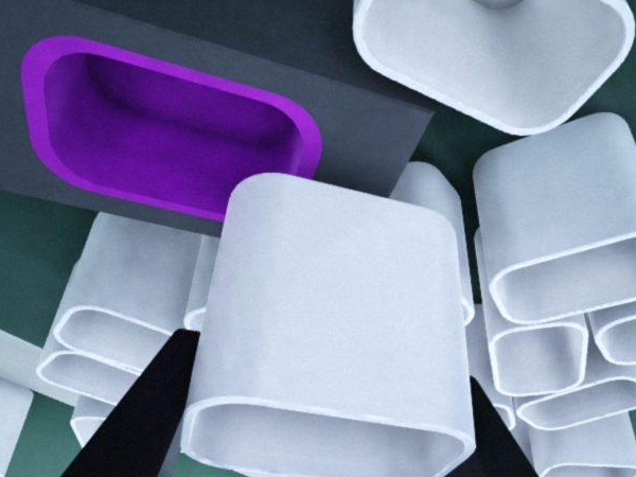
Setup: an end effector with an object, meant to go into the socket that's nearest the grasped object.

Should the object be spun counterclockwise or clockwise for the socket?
Clockwise

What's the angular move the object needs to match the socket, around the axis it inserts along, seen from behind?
2 degrees clockwise

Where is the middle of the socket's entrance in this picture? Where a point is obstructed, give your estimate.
[177, 147]

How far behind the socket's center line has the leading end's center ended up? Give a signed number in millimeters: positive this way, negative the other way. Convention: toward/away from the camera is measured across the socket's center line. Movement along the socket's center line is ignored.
1.3

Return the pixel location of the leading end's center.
[338, 239]

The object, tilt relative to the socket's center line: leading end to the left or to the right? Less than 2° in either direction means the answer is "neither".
neither

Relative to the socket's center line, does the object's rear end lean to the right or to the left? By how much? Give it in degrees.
1° left

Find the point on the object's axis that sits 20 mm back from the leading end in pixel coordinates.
[333, 327]

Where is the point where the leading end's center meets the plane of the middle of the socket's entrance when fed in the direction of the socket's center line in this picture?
[340, 184]

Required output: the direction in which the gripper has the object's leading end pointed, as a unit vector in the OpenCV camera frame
[0.02, -0.82, 0.58]

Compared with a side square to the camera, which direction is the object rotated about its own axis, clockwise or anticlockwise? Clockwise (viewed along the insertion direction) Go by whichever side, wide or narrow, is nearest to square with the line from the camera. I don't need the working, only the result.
Clockwise

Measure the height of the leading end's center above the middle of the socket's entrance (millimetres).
14.8

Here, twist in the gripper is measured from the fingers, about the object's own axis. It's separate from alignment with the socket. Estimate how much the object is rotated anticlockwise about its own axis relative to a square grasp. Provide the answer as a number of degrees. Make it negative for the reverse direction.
-1

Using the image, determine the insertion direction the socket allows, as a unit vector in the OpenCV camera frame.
[0.01, -0.82, 0.58]
